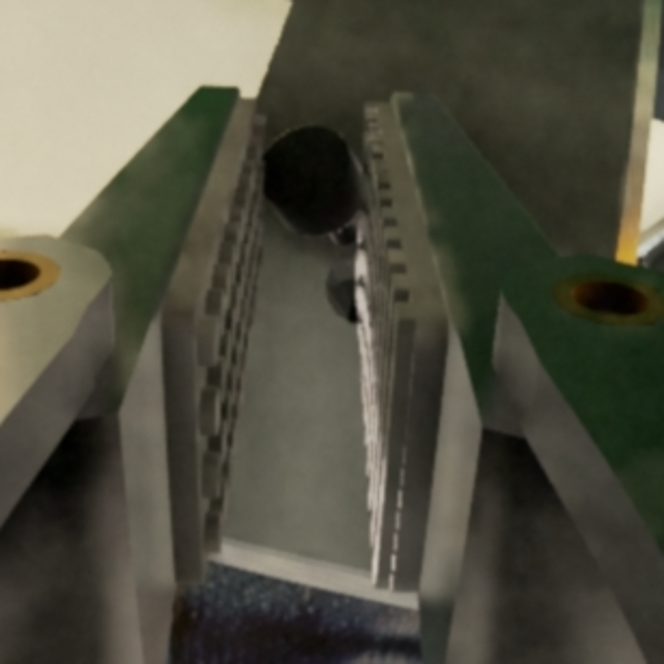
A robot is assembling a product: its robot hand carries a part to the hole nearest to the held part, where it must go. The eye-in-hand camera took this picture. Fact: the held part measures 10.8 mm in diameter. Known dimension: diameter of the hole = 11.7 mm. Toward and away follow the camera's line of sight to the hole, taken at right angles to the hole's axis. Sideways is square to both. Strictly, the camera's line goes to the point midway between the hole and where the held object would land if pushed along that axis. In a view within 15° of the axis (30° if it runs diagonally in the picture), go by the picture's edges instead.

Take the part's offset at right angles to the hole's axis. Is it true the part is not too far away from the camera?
No
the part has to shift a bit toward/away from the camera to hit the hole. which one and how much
toward, 4.8 mm
